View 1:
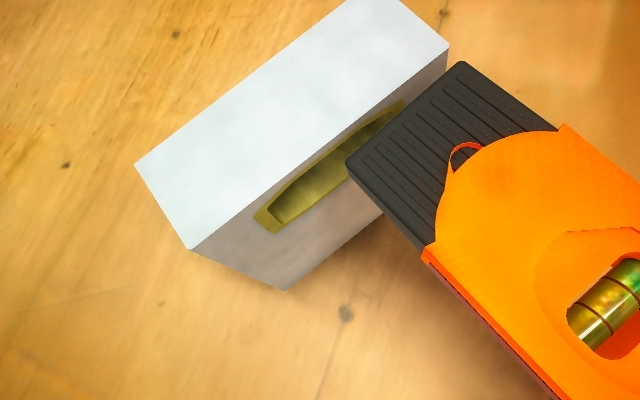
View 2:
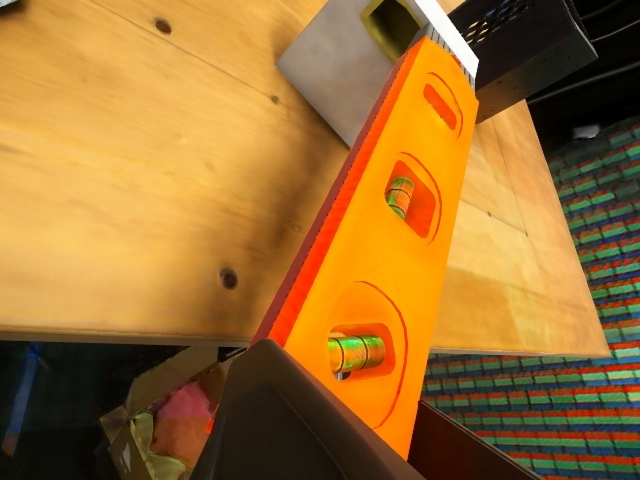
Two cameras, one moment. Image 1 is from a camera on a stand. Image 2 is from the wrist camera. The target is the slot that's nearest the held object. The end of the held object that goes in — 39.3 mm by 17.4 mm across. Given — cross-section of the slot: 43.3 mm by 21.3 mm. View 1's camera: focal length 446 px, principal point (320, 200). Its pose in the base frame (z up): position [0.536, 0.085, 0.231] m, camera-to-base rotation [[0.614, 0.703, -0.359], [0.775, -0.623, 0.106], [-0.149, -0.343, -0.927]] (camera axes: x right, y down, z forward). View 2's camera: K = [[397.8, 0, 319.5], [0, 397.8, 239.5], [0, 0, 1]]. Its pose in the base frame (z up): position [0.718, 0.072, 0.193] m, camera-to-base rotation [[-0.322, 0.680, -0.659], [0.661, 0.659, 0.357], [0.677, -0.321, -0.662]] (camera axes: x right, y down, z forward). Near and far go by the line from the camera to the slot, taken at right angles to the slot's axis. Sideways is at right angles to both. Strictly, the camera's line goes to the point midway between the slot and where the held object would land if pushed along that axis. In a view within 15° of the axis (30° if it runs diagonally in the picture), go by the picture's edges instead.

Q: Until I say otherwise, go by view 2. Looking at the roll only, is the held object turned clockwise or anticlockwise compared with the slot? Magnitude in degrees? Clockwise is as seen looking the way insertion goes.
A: 0.2° anticlockwise
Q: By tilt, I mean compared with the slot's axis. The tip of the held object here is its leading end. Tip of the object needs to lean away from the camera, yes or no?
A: Yes
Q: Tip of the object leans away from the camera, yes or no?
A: No
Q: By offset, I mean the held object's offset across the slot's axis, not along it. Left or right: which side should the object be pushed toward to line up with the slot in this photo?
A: left
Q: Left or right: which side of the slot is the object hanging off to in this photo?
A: right
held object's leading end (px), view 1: (401, 115)
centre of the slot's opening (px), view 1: (333, 170)
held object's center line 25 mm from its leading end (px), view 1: (475, 185)
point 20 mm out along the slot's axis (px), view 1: (378, 222)
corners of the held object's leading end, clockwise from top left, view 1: (341, 160), (461, 56), (457, 74), (345, 172)
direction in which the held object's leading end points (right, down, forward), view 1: [-0.64, -0.71, 0.30]
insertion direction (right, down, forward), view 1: [-0.59, -0.72, 0.36]
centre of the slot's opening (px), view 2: (403, 40)
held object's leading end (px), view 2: (446, 55)
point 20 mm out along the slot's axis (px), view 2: (395, 52)
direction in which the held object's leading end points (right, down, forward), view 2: [0.35, -0.71, 0.61]
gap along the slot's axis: 6.0 mm
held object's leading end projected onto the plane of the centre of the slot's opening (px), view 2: (448, 52)
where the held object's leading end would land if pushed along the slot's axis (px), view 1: (386, 100)
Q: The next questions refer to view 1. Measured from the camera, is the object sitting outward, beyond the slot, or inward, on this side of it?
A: Inward
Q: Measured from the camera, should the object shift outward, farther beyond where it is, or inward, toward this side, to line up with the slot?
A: Outward
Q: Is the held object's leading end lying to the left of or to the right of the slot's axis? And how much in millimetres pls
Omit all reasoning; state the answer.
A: 22.9 mm right
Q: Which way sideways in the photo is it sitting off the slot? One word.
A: right
